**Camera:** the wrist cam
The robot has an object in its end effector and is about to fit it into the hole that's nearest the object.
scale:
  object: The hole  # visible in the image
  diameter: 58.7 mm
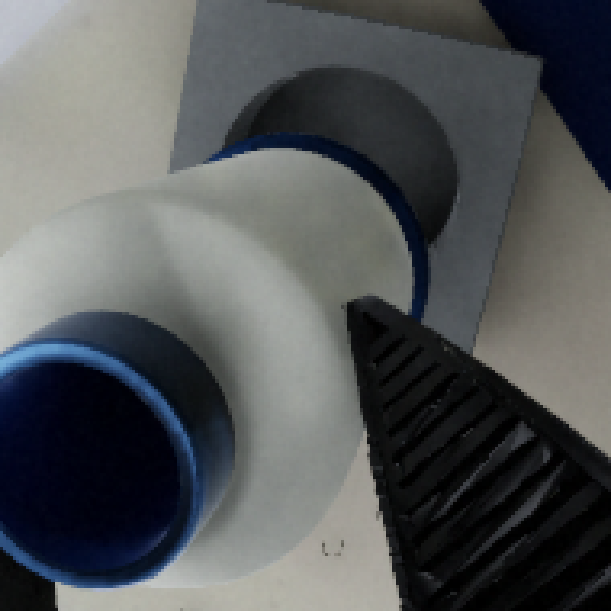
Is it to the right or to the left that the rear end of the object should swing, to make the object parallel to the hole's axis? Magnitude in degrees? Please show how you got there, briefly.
Leading end at (291, 271)
50 mm back along its center line: (227, 330)
If it were straight, that would be at (239, 344)
The difference has a component of 12.1 px to the left
At about 6.1 px/mm, that's 12.1 / 6.1 = 2.0 mm
Its rear end leans asin(2.0 / 50) = 2° that way, so its leading end points to the right
So: right, 2°
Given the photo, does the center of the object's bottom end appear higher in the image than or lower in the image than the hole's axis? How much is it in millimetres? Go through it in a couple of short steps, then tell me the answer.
Leading end at (291, 271), hole at (335, 189)
Gap along the axis ≈ 34.7 mm
Pushed straight in, it lands at (315, 237)
Its miss has a component of 49.3 px toward the bottom of the picture
Scale that way ≈ 4.08 px/mm
Offset = 49.3 / 4.08 = 12.1 mm
So: lower, 12.1 mm
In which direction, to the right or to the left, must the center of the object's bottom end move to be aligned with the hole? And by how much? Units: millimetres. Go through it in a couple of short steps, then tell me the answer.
Leading end at (291, 271), hole at (335, 189)
Gap along the axis ≈ 34.7 mm
Pushed straight in, it lands at (315, 237)
Its miss has a component of 19.0 px to the left
Scale that way ≈ 4.12 px/mm
Offset = 19.0 / 4.12 = 4.6 mm
So: right, 4.6 mm
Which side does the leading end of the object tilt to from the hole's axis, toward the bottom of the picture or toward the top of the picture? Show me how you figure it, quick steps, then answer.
Leading end at (291, 271)
50 mm back along its center line: (227, 330)
If it were straight, that would be at (239, 344)
The difference has a component of 13.5 px toward the top of the picture
At about 5.93 px/mm, that's 13.5 / 5.93 = 2.3 mm
Its rear end leans asin(2.3 / 50) = 3° that way, so its leading end points toward the bottom of the picture
So: down
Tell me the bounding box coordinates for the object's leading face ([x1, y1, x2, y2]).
[161, 132, 429, 403]
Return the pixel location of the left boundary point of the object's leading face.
(160, 261)
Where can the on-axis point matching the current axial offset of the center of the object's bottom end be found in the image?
(315, 215)
